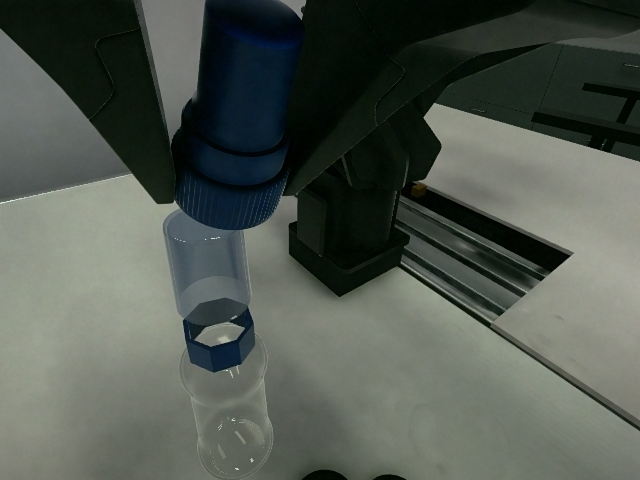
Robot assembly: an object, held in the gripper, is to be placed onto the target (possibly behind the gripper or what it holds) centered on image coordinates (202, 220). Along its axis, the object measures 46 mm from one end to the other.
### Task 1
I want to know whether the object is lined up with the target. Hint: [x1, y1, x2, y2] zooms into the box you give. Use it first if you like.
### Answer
[50, 0, 390, 340]
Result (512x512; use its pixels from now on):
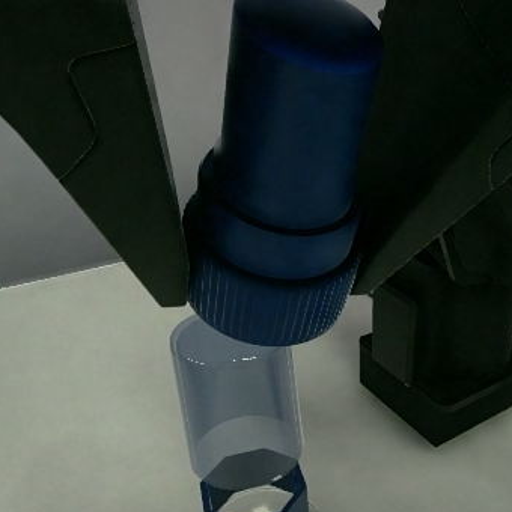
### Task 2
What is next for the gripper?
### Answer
Swing the object's tail end 9.6 degrees to the left and 21.0 degrees away from the viewer, pivoting on its bottom. Move the object 7.3 mm to the left and 2.3 mm toward the viewer. Then push it straight on.
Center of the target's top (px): [230, 331]
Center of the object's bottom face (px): [267, 284]
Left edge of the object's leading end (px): [182, 282]
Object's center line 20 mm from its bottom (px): [283, 192]
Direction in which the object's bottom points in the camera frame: [-0.31, 0.58, 0.76]
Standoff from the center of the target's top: 7.4 mm
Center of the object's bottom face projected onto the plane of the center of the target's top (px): [271, 320]
